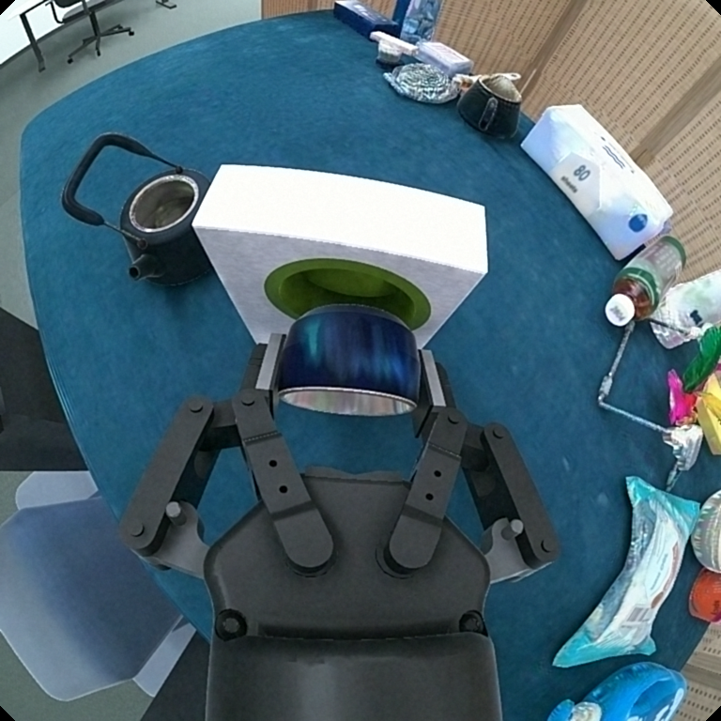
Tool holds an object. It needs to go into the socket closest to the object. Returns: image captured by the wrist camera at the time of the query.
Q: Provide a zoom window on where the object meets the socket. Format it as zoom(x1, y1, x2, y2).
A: zoom(200, 160, 520, 480)
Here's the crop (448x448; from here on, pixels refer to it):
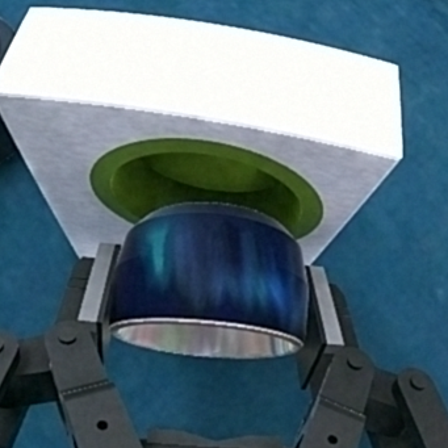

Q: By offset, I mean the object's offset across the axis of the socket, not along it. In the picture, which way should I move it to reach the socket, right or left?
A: left

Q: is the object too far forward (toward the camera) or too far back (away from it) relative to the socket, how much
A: too far back, 3.1 mm

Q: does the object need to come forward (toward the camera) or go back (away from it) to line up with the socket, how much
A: forward, 3.1 mm

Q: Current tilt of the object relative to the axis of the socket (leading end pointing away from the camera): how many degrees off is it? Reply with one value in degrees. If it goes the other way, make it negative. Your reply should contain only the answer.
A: 1

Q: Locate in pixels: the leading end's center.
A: [214, 234]

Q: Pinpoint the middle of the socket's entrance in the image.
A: [204, 204]

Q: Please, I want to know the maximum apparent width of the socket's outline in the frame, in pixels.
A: 193

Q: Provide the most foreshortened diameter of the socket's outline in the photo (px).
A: 84

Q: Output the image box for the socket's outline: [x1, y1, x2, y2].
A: [110, 152, 301, 241]

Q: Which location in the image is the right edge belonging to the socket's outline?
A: [299, 221]

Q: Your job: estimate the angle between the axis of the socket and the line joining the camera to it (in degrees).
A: 65

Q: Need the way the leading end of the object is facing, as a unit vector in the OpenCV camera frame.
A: [0.08, -0.95, 0.29]

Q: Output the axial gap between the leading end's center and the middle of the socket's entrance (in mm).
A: 8.8

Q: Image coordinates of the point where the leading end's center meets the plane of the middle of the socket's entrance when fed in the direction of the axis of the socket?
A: [218, 210]

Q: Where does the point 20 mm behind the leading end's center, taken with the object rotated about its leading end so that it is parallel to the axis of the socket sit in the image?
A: [205, 291]
